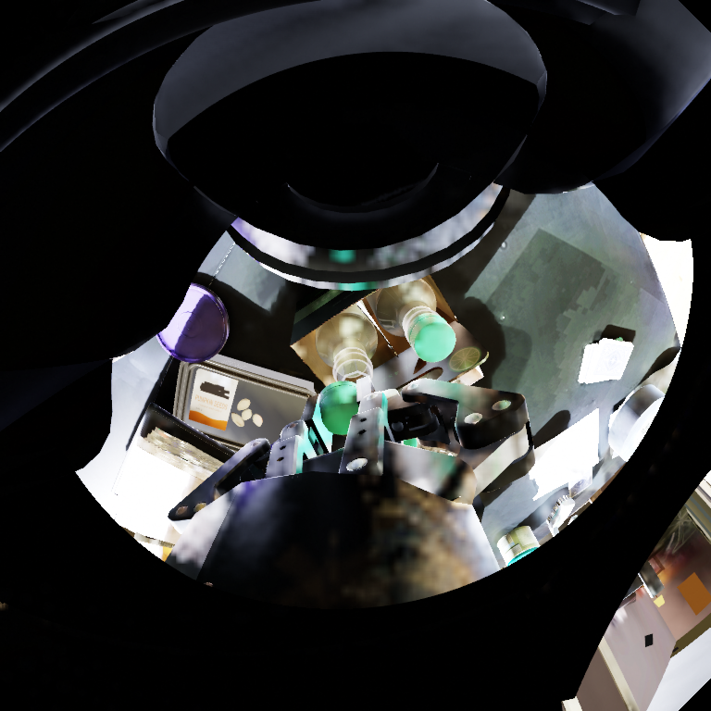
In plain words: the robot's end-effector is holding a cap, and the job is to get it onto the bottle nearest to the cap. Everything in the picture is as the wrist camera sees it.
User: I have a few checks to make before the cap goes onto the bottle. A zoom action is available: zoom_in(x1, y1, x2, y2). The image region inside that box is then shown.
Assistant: zoom_in(280, 350, 380, 450)
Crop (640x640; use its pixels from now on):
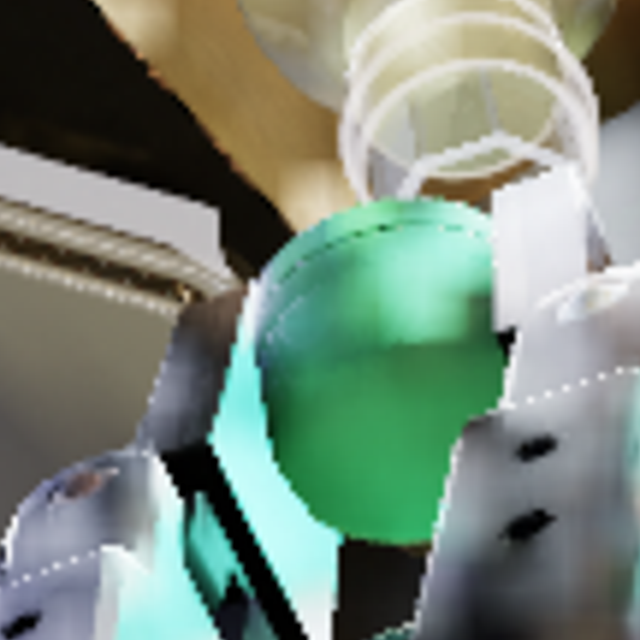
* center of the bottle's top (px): [491, 232]
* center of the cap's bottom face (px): [394, 303]
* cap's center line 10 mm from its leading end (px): [410, 385]
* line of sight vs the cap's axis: 45°
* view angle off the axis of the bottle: 32°
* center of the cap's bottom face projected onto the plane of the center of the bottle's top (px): [386, 247]
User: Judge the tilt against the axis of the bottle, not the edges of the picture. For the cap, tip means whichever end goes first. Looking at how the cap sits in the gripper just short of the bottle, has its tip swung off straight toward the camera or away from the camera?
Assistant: Its tip has swung 12° toward the camera.
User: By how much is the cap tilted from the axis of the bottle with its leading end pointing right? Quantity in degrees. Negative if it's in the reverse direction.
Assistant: -2
